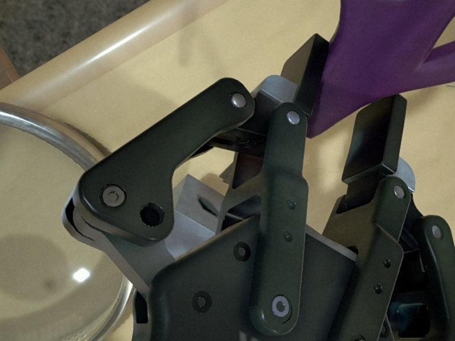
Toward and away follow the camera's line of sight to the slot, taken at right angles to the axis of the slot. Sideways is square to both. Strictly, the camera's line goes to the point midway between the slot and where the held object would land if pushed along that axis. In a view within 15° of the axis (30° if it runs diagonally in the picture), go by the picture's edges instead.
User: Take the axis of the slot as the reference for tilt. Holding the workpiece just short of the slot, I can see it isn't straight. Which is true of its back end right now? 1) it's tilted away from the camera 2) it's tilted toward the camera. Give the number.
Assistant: 2
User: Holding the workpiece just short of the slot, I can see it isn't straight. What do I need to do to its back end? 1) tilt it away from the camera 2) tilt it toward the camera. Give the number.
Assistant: 1
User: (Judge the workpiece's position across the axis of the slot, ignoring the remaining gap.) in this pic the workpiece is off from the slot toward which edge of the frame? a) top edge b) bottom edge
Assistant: a
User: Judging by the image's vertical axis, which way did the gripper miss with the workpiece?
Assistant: Up
